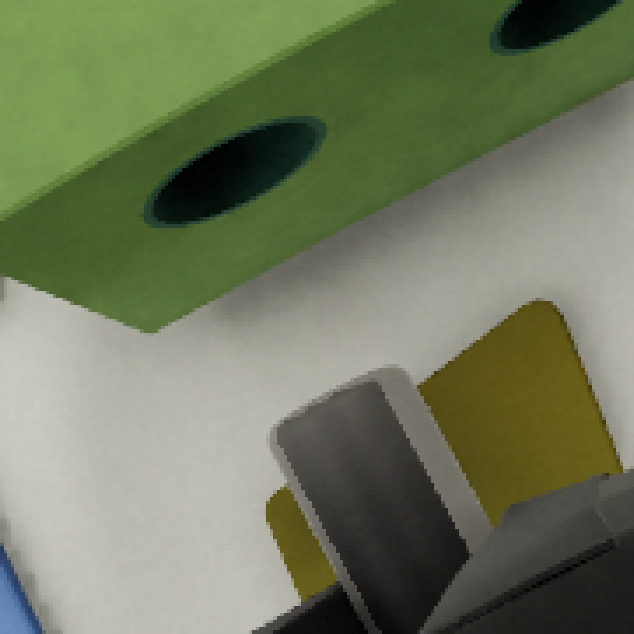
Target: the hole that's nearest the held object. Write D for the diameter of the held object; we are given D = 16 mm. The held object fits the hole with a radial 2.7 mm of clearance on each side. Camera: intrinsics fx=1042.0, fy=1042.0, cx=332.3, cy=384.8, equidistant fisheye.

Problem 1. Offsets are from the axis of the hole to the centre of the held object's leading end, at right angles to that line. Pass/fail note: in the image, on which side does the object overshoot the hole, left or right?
Left
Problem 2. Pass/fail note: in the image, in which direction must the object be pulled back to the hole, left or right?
Right
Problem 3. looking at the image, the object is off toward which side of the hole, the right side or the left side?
the left side
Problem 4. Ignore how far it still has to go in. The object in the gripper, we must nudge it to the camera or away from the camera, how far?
Away from the camera, 10.6 mm.
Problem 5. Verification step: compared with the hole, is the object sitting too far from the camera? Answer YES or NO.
NO
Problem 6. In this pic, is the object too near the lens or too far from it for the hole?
Too near
